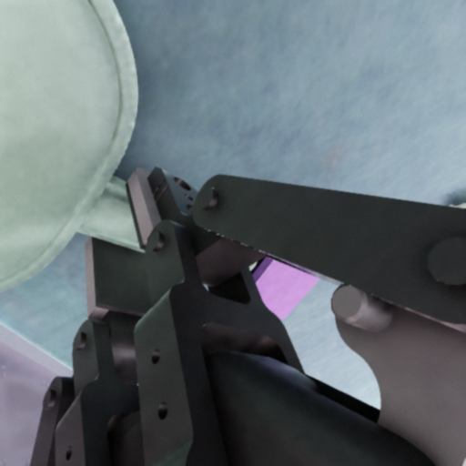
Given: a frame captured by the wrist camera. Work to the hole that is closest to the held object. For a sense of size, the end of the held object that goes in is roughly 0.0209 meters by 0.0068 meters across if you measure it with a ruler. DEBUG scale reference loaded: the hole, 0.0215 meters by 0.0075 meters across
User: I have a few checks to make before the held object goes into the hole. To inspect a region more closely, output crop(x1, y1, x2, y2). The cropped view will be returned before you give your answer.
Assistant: crop(200, 210, 300, 310)
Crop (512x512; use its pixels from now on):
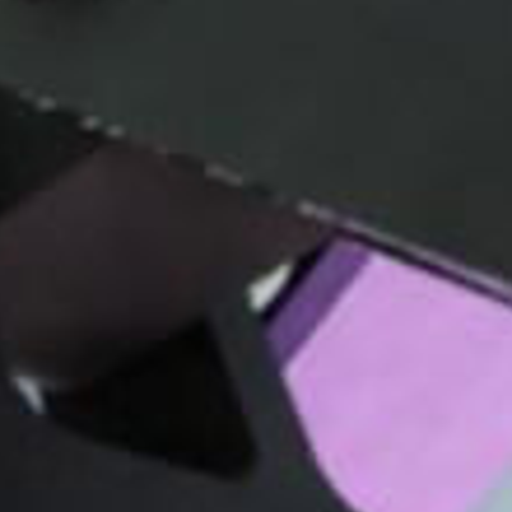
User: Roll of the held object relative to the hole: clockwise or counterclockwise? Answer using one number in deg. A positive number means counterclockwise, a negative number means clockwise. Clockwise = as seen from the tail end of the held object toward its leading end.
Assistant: 0
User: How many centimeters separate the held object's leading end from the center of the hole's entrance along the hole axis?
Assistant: 0.14 cm
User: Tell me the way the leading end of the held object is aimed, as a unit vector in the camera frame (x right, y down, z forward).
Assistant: [0.70, 0.33, 0.63]
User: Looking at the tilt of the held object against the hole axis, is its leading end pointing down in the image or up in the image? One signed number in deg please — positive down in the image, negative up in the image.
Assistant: +8
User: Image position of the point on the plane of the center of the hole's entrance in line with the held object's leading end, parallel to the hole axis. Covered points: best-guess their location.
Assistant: (267,281)
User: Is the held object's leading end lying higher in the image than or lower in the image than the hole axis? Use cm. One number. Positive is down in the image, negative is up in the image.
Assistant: -0.02
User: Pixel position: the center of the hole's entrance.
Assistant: (264,282)
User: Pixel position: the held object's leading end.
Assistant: (256,279)
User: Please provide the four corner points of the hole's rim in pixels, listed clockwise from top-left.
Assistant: (309,171), (345,226), (219,391), (188,334)
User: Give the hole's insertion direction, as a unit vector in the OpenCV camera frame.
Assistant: [0.77, 0.19, 0.61]
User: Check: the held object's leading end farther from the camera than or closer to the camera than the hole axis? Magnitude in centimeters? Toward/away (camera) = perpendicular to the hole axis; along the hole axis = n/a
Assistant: 0.05 cm closer
